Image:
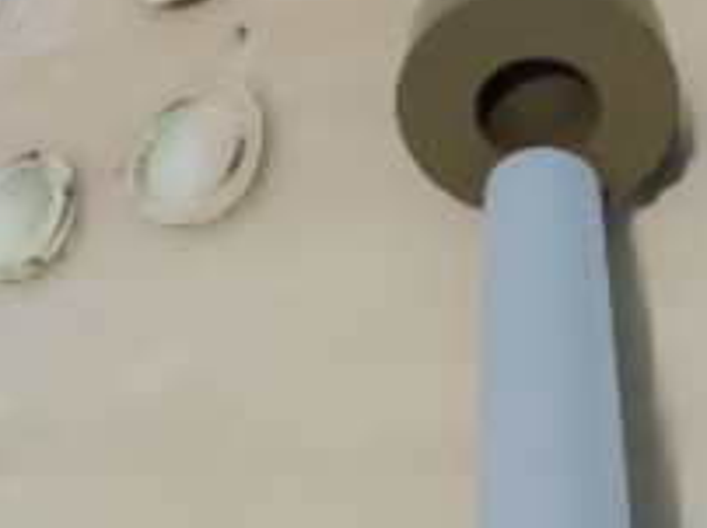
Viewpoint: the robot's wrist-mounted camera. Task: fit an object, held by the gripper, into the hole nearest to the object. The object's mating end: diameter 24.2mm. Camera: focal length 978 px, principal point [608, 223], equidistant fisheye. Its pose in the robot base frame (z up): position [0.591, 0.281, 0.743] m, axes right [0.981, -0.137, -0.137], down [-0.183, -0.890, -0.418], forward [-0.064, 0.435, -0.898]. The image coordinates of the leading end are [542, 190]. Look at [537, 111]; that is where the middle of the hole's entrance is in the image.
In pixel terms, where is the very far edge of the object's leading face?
[543, 232]
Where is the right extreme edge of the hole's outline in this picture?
[601, 110]
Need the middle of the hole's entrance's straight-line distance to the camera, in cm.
22.4 cm
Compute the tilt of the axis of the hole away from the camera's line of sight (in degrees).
34°
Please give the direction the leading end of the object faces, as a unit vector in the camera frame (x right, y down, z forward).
[-0.07, -0.69, 0.72]
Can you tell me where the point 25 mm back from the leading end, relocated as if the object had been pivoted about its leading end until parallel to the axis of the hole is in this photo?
[544, 271]
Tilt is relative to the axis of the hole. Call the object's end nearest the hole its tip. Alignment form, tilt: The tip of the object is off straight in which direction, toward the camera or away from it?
The tip is off straight by 3° toward the camera.
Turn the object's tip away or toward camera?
away
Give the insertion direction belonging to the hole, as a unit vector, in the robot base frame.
[0.00, 0.92, -0.40]
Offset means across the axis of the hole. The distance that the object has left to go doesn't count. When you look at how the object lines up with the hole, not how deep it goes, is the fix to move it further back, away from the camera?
No
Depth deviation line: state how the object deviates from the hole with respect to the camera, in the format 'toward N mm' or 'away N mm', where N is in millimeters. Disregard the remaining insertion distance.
away 4.4 mm
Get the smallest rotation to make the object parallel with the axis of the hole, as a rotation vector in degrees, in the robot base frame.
[-3, 0, 1]
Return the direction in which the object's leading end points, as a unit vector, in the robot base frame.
[0.01, 0.94, -0.35]
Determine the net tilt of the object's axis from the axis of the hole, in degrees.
3°
